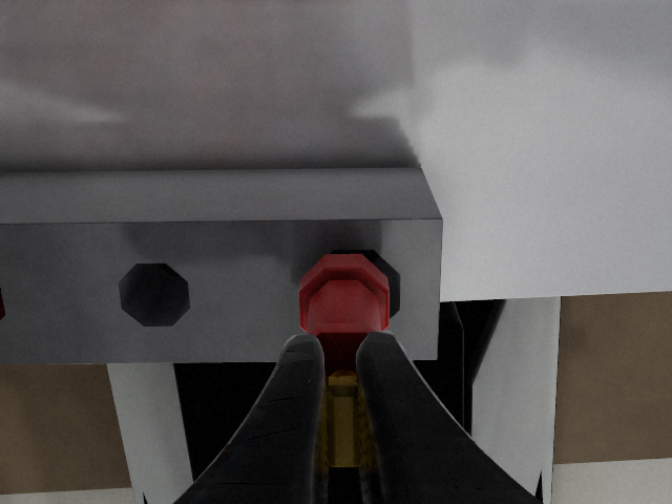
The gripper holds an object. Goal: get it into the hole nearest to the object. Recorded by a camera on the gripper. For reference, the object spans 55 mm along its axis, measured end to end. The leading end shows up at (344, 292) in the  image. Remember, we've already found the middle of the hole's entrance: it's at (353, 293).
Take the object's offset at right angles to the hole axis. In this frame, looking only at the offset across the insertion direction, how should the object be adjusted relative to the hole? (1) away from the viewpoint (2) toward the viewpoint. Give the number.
1

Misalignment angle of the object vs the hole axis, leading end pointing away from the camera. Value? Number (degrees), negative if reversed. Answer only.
+2

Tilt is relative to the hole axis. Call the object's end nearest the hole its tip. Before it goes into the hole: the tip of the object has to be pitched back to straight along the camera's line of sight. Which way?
Toward the lens
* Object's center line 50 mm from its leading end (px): (343, 415)
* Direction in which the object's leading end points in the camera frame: [0.01, -0.33, 0.94]
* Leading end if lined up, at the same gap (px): (354, 304)
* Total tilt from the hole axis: 2°
